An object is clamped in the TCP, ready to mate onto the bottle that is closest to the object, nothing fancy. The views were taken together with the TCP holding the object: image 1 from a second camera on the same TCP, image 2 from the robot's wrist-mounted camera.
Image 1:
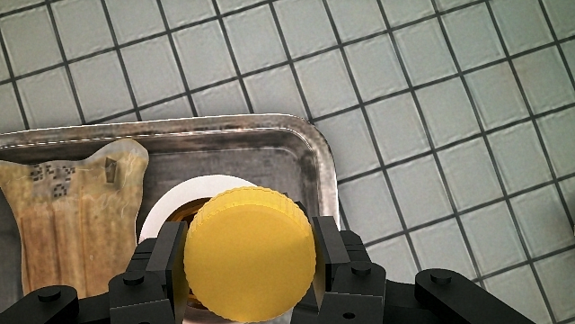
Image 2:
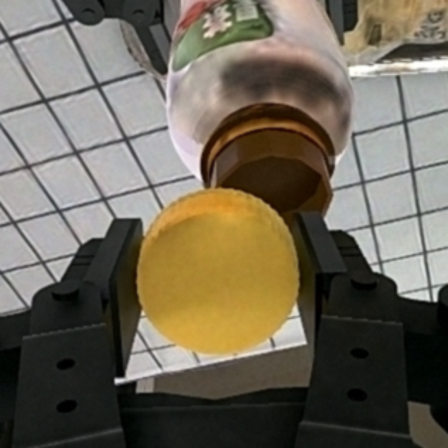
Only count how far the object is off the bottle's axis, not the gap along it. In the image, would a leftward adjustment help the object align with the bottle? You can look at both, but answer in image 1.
Yes

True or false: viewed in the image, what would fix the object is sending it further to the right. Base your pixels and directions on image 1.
False

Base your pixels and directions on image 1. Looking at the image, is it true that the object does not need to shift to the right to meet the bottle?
Yes

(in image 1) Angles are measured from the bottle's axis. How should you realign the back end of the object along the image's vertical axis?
Tilt it up

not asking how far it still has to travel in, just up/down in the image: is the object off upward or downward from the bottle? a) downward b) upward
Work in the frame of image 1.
b

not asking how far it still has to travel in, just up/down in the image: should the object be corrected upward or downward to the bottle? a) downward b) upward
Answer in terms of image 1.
a

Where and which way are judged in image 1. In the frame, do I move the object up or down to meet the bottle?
down
